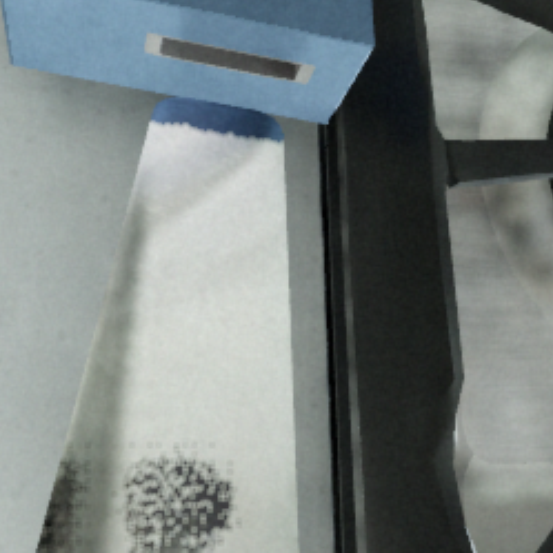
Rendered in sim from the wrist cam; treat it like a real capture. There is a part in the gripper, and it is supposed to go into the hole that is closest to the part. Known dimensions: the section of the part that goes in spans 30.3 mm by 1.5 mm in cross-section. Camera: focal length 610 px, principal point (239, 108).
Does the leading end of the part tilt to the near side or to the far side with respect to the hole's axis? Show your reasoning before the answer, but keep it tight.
If it were straight, the part would be seen about 55° from end-on
It's seen about 38° from end-on
Its tail end leans 55 - 38 = 17° to the near side, so its leading end points to the far side
=> Far side
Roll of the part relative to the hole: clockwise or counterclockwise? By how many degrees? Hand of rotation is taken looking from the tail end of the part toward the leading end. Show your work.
Across its leading end, its midline runs from (169, 96) to (270, 114)
Matched to the hole, that would run from (169, 95) to (270, 115)
So it's rolled about 1° counterclockwise
=> Counterclockwise, 1°
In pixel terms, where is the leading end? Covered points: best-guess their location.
(220, 105)
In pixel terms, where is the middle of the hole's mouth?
(229, 59)
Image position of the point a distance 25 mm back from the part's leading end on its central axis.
(212, 180)
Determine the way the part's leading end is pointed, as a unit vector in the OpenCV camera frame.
[0.04, -0.62, 0.78]
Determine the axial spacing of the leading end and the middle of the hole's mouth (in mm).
14.5 mm
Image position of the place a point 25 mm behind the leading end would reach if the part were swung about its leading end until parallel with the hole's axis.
(208, 200)
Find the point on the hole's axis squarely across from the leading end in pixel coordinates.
(224, 106)
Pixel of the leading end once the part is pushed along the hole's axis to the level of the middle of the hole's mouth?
(226, 58)
